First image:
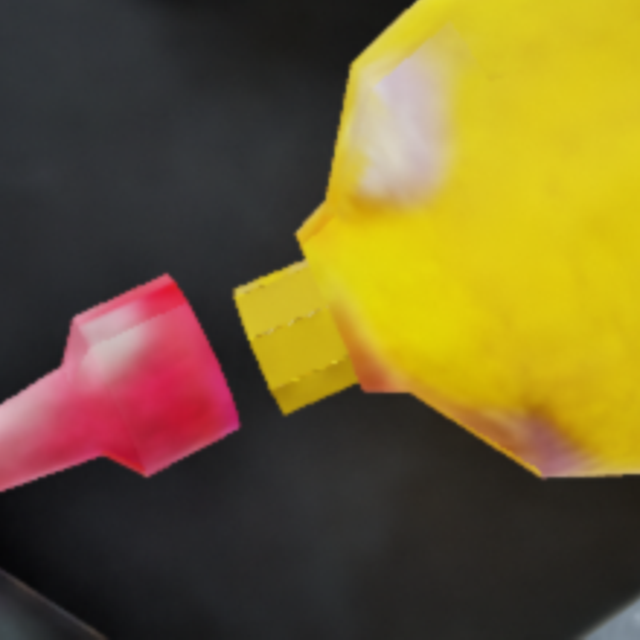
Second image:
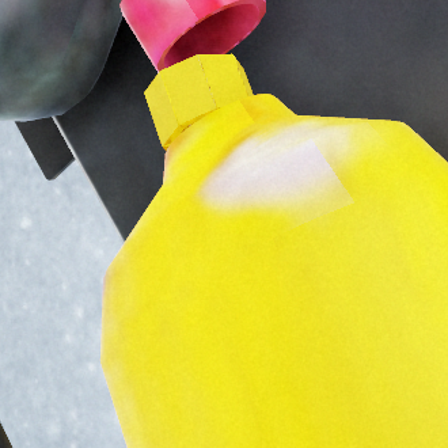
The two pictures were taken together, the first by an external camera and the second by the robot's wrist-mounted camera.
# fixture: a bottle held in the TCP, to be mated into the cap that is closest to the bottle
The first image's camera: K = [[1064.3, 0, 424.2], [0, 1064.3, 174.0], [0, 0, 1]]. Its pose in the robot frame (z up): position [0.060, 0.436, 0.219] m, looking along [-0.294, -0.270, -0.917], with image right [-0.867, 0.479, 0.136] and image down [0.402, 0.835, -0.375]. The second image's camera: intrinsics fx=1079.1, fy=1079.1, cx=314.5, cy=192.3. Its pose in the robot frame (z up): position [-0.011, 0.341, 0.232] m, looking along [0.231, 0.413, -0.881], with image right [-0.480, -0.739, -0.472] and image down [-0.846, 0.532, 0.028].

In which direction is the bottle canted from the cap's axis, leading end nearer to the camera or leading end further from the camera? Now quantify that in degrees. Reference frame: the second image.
further, 10 degrees

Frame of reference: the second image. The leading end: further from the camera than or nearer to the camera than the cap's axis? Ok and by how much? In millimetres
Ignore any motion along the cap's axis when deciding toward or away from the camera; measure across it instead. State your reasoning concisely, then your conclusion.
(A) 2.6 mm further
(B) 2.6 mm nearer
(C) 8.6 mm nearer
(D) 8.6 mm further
The second image: leading end at (194, 80), cap at (211, 37)
The first image: leading end at (259, 351), cap at (199, 352)
Let g be the gap along the axis, d the offset away from the second image's camera, and s the offset to the right in the second image
s ≈ -5.6 mm
In the second image it looks 4.2 mm out along the axis: 0.95 g + 0.32 d + 0.01 s = 4.2
In the first image it looks 2.7 mm across the axis (down is positive): 0.63 d - 0.78 s = 2.7
Solving: g = 5.4 mm, d = -2.6 mm
=> B

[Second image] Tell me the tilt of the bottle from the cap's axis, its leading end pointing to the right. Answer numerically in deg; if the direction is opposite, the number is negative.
10
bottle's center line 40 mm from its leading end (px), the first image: (576, 212)
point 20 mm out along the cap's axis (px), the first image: (351, 282)
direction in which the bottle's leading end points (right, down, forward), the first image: [-0.91, 0.38, -0.13]
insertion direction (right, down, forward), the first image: [-0.85, 0.37, -0.37]
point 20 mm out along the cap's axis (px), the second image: (278, 147)
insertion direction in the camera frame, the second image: [-0.52, -0.84, 0.16]
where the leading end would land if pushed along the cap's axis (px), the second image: (176, 51)
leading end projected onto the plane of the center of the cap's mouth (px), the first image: (215, 371)
